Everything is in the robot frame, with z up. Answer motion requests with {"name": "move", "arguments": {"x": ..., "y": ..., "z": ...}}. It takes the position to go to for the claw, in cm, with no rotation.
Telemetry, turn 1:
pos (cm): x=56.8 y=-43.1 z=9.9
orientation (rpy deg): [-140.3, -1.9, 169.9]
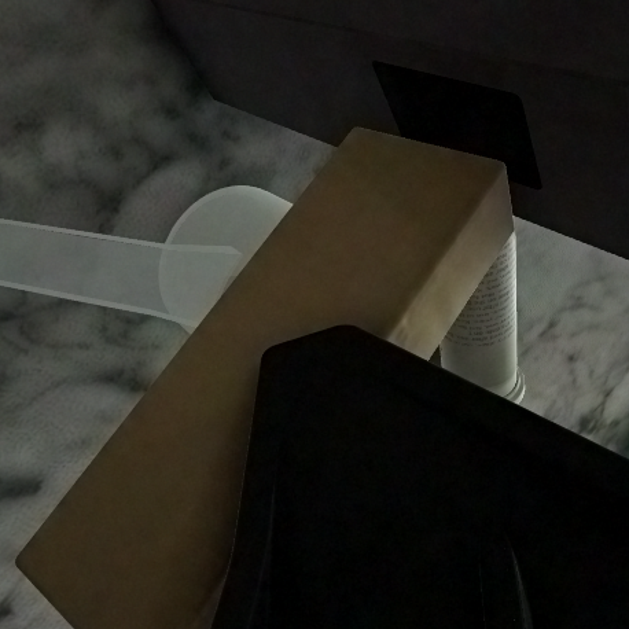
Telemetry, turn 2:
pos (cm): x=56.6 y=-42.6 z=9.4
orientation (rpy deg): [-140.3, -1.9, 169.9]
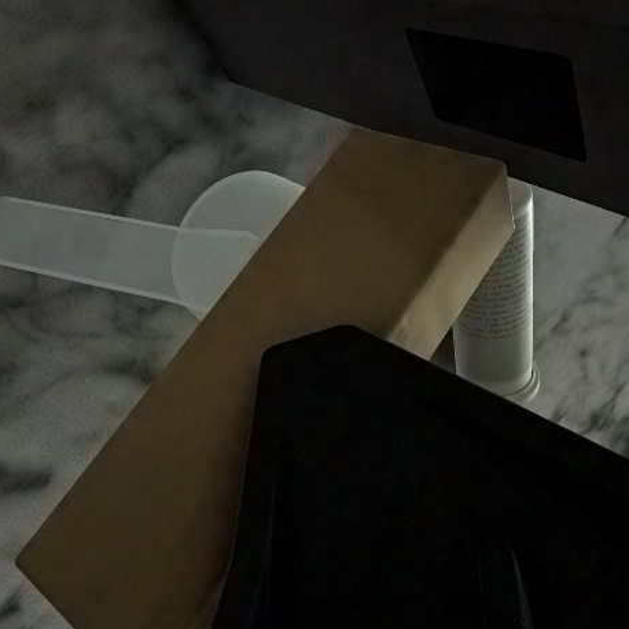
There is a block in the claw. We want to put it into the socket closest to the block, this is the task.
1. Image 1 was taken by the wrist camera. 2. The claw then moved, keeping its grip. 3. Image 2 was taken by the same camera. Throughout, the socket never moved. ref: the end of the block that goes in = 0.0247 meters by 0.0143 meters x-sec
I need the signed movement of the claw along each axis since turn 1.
x=-0.2 y=0.5 z=-0.5

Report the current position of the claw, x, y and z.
x=56.6 y=-42.6 z=9.4
